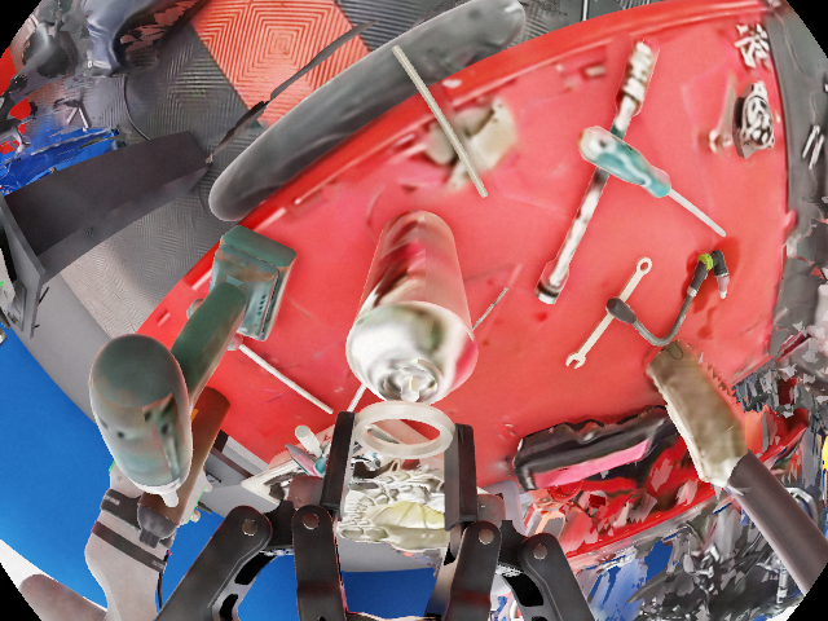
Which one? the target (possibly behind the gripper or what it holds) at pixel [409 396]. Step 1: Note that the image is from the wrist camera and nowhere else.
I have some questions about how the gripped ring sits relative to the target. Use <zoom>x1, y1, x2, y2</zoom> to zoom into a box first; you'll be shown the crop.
<zoom>300, 340, 450, 490</zoom>
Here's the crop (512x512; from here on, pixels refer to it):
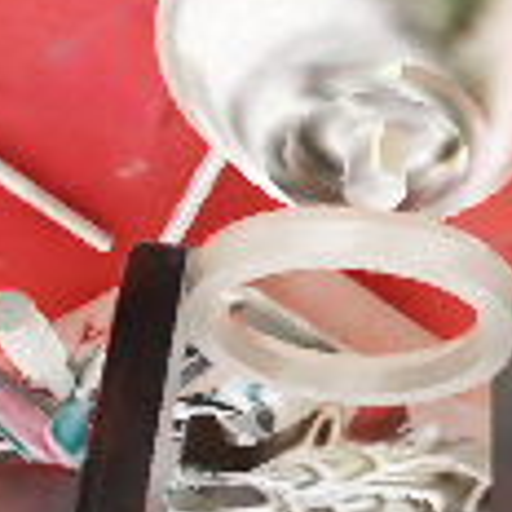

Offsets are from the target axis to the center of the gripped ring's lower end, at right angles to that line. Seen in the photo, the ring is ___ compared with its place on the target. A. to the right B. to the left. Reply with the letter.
B

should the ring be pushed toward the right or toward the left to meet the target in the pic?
toward the right

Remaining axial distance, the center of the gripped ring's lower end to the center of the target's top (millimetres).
18.8 mm

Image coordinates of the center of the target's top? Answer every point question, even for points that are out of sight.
[374, 191]

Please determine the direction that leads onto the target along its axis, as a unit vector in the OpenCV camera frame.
[0.02, -0.56, 0.83]

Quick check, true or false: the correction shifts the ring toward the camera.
False

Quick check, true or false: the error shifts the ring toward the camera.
True

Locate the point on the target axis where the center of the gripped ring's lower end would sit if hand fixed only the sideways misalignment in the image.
[368, 309]

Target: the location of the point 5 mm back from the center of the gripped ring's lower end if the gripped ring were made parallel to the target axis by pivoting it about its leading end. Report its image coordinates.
[350, 331]

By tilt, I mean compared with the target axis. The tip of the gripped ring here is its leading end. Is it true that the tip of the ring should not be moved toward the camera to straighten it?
Yes

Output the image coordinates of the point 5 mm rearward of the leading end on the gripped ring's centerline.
[349, 333]

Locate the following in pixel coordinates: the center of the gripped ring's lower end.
[352, 296]

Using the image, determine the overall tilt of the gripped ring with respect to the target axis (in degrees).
7.1 degrees
